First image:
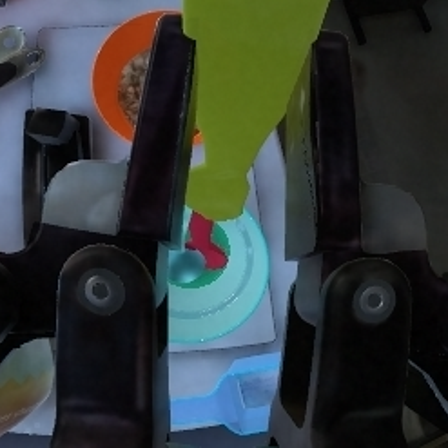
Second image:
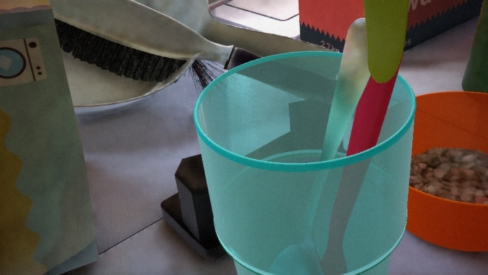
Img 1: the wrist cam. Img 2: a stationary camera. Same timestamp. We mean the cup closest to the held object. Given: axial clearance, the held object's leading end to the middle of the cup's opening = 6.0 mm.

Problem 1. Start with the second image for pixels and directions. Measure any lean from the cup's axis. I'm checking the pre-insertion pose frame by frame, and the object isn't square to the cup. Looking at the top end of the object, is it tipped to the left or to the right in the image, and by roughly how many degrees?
To the right, about 8°
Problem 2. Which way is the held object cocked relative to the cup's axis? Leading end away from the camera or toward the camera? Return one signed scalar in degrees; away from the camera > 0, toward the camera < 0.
-6
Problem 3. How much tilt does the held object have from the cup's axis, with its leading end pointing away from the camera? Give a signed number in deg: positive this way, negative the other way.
-6
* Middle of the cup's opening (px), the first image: (182, 263)
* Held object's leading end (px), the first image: (218, 220)
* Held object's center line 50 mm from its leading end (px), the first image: (225, 194)
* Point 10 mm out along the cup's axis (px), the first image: (182, 265)
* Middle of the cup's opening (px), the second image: (301, 99)
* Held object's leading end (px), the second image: (377, 82)
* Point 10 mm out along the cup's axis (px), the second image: (300, 76)
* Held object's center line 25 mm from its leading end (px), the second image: (389, 17)
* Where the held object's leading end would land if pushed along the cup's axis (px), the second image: (377, 96)
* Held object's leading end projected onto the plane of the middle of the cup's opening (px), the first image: (218, 220)
